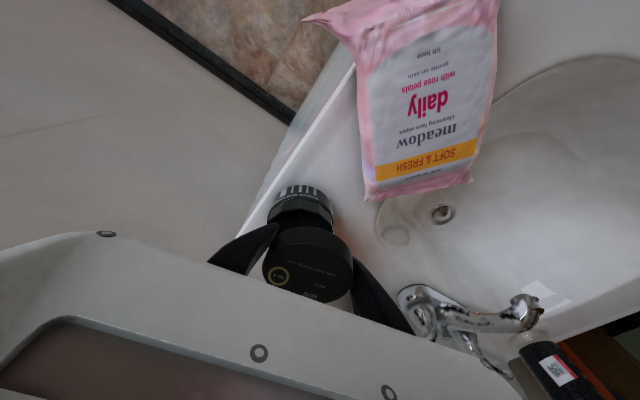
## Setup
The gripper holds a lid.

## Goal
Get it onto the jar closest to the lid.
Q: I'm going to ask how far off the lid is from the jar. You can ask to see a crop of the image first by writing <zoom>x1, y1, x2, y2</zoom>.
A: <zoom>230, 150, 410, 330</zoom>
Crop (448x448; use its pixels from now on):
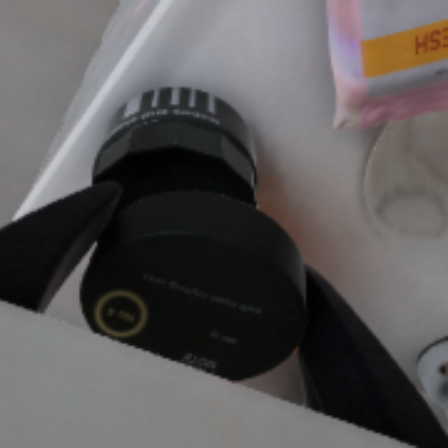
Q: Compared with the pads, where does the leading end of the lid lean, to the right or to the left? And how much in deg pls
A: 0°
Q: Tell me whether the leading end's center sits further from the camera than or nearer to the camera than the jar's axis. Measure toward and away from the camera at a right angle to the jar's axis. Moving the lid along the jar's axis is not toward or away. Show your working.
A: Leading end at (199, 270), jar at (172, 216)
Gap along the axis ≈ 21.5 mm
Pushed straight on, it lands at (200, 227)
Its miss has a component of 9.6 px further from the camera
Scale that way ≈ 1.95 px/mm
Offset = 9.6 / 1.95 = 4.9 mm
Answer: further
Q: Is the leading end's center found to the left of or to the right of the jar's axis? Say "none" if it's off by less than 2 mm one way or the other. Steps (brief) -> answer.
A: Leading end at (199, 270), jar at (172, 216)
Gap along the axis ≈ 21.5 mm
Pushed straight on, it lands at (200, 227)
Its miss has a component of 29.2 px to the right
Scale that way ≈ 2.62 px/mm
Offset = 29.2 / 2.62 = 11.1 mm
Answer: right
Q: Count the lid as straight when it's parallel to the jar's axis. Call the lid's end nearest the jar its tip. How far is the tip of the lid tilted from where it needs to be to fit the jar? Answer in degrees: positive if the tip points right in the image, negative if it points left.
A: +7°
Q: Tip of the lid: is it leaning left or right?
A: Right.
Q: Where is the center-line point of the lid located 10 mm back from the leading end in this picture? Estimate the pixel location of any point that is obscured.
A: (195, 293)
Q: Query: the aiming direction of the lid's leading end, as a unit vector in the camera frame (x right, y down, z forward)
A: [0.10, -0.52, 0.85]
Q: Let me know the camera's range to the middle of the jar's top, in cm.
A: 20.0 cm
